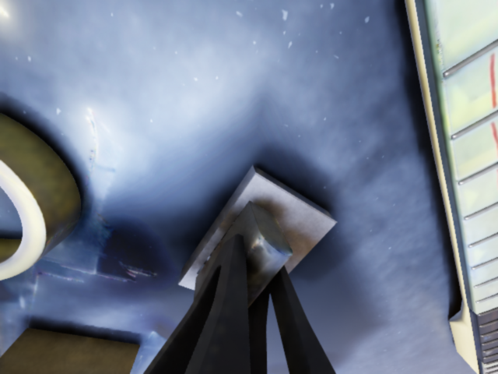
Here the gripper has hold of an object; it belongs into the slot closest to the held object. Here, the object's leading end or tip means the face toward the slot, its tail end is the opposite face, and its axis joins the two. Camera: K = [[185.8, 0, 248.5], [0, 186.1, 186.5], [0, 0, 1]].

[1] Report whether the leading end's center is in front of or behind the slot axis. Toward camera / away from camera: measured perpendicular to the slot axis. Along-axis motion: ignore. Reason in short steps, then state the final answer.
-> Leading end at (234, 247), slot at (234, 246)
Gap along the axis ≈ 3.2 mm
Pushed straight in, it lands at (234, 243)
Its miss has a component of 3.0 px toward the viewer
Scale that way ≈ 1.25 px/mm
Offset = 3.0 / 1.25 = 2.4 mm
=> in front

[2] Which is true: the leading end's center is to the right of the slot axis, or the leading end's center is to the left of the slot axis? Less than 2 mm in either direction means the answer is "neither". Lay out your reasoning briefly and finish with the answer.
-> Leading end at (234, 247), slot at (234, 246)
Gap along the axis ≈ 3.2 mm
Pushed straight in, it lands at (234, 243)
Its miss has a component of 0.6 px to the left
Scale that way ≈ 1.59 px/mm
Offset = 0.6 / 1.59 = 0.4 mm
=> neither

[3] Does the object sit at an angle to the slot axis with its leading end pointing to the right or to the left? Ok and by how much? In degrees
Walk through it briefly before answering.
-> Leading end at (234, 247)
10 mm back along its center line: (236, 259)
If it were straight, that would be at (234, 259)
The difference has a component of 1.2 px to the right
At about 1.77 px/mm, that's 1.2 / 1.77 = 0.7 mm
Its tail end leans asin(0.7 / 10) = 4° that way, so its leading end points to the left
=> left, 4°

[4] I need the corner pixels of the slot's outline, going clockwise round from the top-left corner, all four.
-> (249, 200), (278, 216), (223, 284), (195, 274)

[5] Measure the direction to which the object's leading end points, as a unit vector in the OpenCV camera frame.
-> [-0.17, -0.41, 0.90]

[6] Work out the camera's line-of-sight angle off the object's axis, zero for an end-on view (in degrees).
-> 42°

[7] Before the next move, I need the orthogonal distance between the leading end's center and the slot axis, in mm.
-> 2.4 mm
